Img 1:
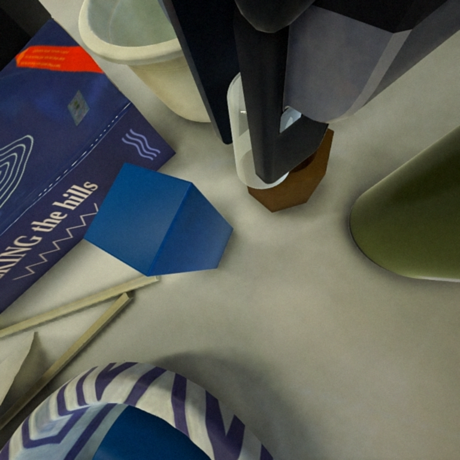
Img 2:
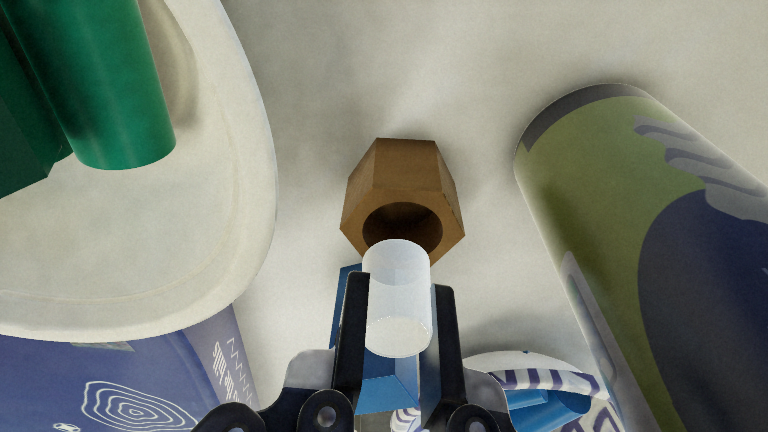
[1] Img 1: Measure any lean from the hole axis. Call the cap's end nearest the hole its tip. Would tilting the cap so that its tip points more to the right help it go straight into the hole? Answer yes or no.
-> yes

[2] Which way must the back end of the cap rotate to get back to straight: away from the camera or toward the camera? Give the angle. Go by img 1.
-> Toward the camera, 3°

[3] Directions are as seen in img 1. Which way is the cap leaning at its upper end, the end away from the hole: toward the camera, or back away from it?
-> Back away from it

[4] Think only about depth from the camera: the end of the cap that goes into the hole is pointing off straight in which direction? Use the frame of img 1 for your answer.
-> Toward the camera

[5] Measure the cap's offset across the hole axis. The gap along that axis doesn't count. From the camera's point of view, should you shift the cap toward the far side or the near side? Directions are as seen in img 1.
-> The far side

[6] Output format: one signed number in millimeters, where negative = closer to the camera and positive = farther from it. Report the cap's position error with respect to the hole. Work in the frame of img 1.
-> -10.3

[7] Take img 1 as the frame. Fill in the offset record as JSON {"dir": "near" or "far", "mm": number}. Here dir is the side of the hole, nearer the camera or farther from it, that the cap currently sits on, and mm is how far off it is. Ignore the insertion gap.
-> {"dir": "near", "mm": 10.3}

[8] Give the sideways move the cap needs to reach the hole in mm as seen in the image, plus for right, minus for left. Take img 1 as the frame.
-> +10.0 mm
